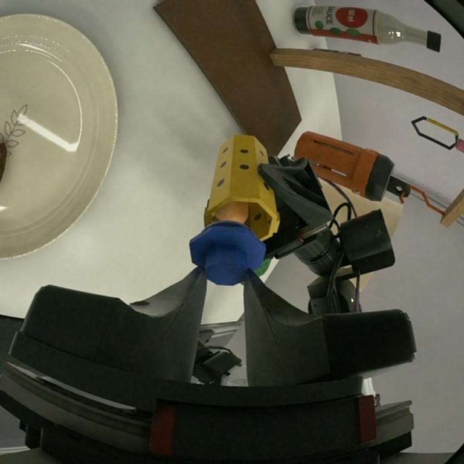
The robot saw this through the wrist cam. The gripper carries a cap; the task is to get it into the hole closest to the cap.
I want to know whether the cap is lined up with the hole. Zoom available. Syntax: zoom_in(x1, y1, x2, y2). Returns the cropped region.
zoom_in(160, 160, 300, 300)
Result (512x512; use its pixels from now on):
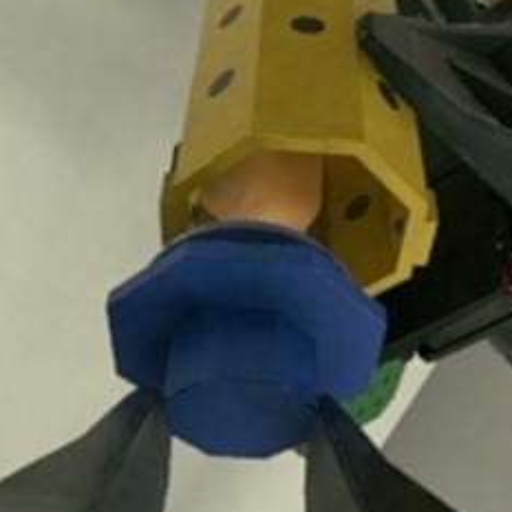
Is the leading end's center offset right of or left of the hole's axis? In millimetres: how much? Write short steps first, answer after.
Leading end at (248, 287), hole at (296, 234)
Gap along the axis ≈ 9.1 mm
Pushed straight in, it lands at (250, 251)
Its miss has a component of 45.1 px left
Scale that way ≈ 5.34 px/mm
Offset = 45.1 / 5.34 = 8.4 mm
=> 8.4 mm left
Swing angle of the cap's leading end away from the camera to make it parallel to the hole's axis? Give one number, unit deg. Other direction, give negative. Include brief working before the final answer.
If it were straight, the cap would be seen about 49° from end-on
It's seen about 49° from end-on
Its tail end leans 49 - 49 = 0°
=> 0
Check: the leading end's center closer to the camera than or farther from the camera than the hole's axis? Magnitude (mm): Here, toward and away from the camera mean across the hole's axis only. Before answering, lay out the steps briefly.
Leading end at (248, 287), hole at (296, 234)
Gap along the axis ≈ 9.1 mm
Pushed straight in, it lands at (250, 251)
Its miss has a component of 18.3 px farther from the camera
Scale that way ≈ 3.74 px/mm
Offset = 18.3 / 3.74 = 4.9 mm
=> 4.9 mm farther
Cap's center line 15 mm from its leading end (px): (243, 353)
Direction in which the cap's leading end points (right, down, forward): [0.04, -0.73, 0.68]
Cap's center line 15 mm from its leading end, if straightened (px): (243, 352)
